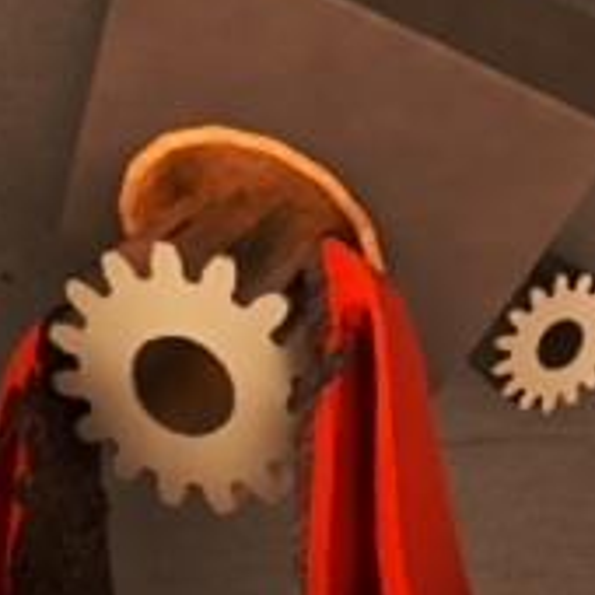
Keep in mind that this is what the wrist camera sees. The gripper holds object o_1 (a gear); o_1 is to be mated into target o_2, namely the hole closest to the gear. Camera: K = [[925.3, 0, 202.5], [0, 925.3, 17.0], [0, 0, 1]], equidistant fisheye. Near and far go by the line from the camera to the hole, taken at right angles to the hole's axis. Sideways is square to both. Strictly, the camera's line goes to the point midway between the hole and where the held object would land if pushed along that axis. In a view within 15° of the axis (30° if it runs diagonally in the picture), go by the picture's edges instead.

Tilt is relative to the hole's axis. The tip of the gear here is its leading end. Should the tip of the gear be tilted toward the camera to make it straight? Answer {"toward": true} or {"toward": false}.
{"toward": true}
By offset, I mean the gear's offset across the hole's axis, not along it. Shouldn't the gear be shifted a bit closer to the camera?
No
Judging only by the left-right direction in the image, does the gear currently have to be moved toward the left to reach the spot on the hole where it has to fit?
Yes
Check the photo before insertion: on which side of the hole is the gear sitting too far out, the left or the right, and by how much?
The right, 6.3 mm
